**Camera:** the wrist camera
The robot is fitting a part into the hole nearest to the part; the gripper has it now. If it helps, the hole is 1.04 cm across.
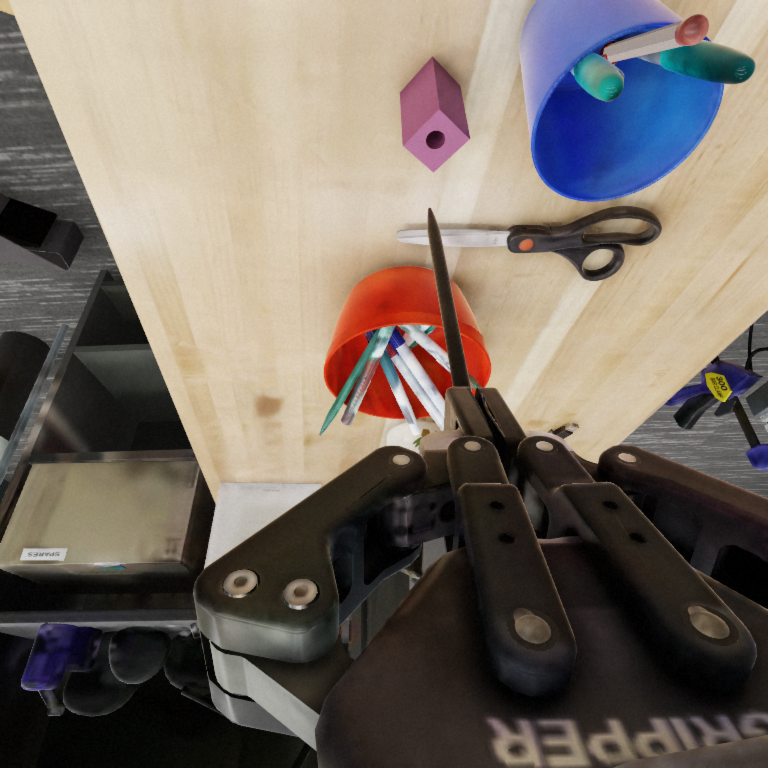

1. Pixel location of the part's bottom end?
(429, 208)
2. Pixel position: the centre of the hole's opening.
(435, 140)
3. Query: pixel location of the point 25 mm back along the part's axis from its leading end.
(434, 235)
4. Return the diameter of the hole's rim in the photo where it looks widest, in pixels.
20 px
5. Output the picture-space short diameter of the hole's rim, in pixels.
18 px
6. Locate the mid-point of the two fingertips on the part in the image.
(468, 412)
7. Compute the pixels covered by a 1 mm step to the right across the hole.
1.9
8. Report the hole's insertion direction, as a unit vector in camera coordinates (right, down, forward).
[-0.01, -0.83, 0.56]
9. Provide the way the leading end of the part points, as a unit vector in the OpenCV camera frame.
[-0.03, -0.75, 0.66]
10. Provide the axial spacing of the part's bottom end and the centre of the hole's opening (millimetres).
43 mm
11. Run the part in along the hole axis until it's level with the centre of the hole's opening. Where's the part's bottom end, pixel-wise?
(425, 160)
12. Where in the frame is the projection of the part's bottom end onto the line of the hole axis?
(441, 188)
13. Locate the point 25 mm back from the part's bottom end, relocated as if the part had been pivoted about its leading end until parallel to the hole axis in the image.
(432, 241)
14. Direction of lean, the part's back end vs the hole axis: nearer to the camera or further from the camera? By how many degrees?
nearer, 7.2 degrees
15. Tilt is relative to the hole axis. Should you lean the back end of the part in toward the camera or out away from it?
away
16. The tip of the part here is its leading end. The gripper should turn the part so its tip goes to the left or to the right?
So the tip goes to the right.
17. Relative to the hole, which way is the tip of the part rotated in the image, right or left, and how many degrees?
Left, 2.6 degrees
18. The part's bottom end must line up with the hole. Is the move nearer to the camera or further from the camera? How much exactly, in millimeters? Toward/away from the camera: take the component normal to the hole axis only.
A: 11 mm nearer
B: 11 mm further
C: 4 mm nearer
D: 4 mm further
A
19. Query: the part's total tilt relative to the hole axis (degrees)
7.6 degrees
